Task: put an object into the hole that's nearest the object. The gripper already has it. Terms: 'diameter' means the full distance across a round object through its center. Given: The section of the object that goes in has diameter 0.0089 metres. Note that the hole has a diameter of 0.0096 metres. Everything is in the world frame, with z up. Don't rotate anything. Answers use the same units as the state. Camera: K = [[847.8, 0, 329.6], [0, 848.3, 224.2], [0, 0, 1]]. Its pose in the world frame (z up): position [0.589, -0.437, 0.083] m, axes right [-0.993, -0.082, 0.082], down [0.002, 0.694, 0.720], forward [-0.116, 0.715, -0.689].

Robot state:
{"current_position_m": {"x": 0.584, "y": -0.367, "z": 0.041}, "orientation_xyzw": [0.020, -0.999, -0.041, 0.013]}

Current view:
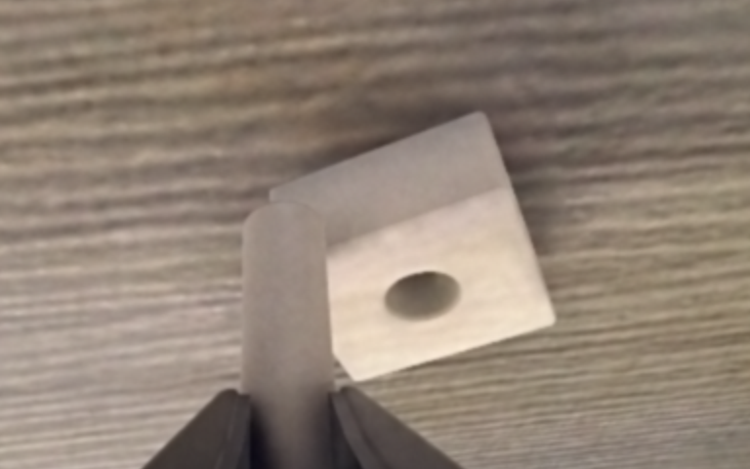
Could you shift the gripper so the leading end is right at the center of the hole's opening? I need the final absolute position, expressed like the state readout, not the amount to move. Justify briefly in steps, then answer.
Now at {"x": 0.584, "y": -0.367, "z": 0.041}
Move by {"x": -0.019, "y": 0.017, "z": -0.003}
x: 0.584 - 0.019 = 0.565
y: -0.367 + 0.017 = -0.350
z: 0.041 - 0.003 = 0.038
=> {"x": 0.565, "y": -0.350, "z": 0.038}

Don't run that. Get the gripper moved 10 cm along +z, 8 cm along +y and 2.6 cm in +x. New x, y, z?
{"x": 0.610, "y": -0.287, "z": 0.141}
